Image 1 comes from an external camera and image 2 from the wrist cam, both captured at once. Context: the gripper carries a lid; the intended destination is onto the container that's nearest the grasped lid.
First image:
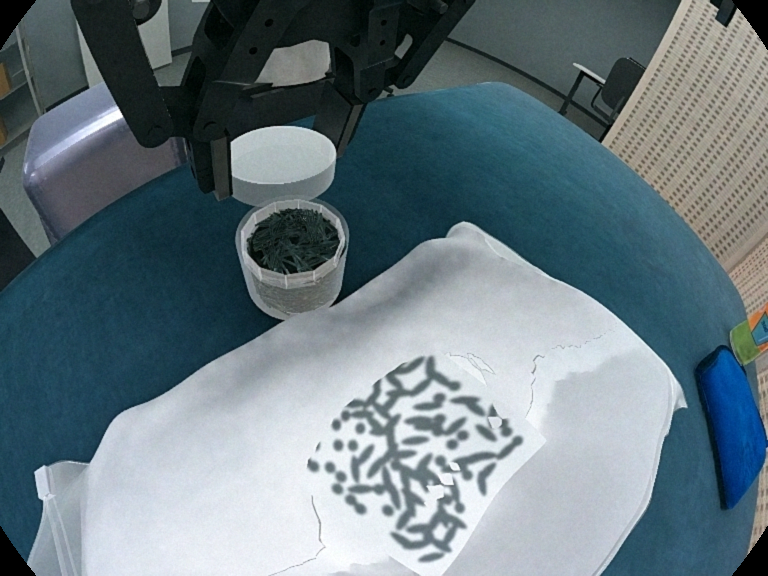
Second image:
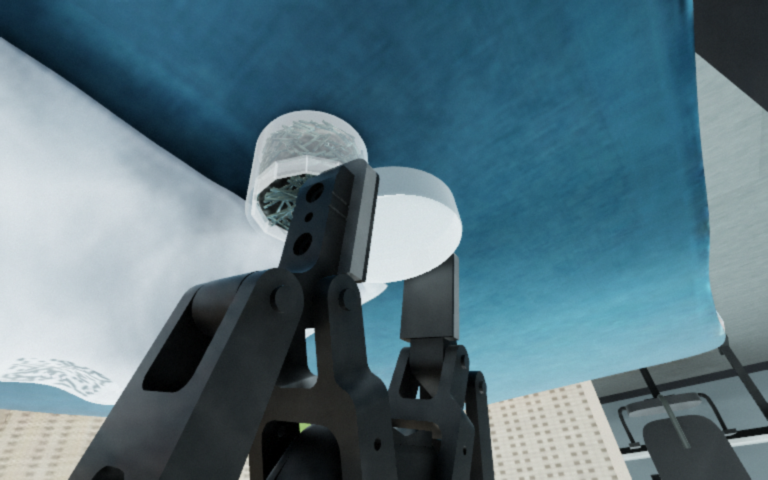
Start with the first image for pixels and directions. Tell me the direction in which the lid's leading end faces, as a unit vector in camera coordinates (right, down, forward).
[-0.19, 0.57, 0.80]

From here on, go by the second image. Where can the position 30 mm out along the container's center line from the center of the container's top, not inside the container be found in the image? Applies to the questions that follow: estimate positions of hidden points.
(308, 276)

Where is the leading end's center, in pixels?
(384, 220)

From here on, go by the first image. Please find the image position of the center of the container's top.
(292, 233)

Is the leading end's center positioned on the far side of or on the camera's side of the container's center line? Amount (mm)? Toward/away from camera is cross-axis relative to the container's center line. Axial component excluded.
30.2 mm to the far side

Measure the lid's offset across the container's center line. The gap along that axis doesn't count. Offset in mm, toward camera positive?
-30.2 mm

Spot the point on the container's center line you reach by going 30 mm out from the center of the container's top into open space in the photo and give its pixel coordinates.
(290, 180)

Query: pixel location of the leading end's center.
(278, 171)

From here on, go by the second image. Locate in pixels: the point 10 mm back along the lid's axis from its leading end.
(387, 241)

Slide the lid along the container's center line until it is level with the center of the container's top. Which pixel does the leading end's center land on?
(381, 195)

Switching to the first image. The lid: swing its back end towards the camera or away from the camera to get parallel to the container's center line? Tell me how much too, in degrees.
1° towards

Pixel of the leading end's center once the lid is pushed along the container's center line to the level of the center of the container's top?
(279, 191)

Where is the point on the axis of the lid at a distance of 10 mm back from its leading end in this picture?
(278, 154)

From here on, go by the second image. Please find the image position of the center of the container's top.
(311, 213)

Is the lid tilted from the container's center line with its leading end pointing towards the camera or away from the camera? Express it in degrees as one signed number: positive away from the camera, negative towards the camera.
0
